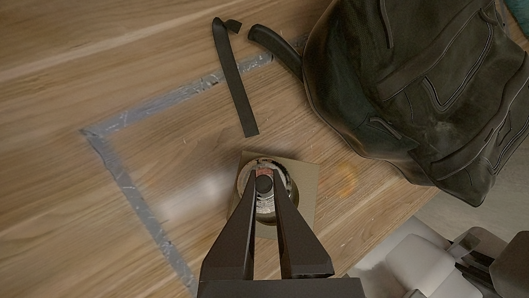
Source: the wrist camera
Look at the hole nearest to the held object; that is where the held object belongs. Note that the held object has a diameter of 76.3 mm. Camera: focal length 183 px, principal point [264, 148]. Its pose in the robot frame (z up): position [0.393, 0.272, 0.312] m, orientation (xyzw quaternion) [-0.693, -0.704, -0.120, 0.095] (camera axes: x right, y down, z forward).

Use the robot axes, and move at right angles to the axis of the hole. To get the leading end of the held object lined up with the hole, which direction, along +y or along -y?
+y

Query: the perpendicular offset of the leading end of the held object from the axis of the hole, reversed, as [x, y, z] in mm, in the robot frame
[16.6, 11.5, 6.6]

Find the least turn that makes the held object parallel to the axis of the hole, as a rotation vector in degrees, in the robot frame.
[-6, 0, -2]

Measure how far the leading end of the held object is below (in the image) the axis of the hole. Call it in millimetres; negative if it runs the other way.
-17.1

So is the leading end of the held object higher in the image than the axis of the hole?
Yes

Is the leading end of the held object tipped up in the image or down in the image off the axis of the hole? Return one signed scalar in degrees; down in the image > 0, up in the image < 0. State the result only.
-1

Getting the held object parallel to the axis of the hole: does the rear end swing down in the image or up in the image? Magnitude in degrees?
1° up

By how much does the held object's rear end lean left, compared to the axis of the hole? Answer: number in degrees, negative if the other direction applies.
7
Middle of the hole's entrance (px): [272, 196]
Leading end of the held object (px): [264, 184]
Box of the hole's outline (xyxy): [245, 169, 299, 225]
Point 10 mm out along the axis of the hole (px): [273, 197]

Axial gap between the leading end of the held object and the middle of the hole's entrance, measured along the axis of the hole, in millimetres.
Can't tell exactly when looking along the axis: roughly 0 to 20 mm. A side view would help.
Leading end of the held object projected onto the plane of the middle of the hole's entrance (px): [263, 184]
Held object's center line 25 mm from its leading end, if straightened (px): [266, 184]
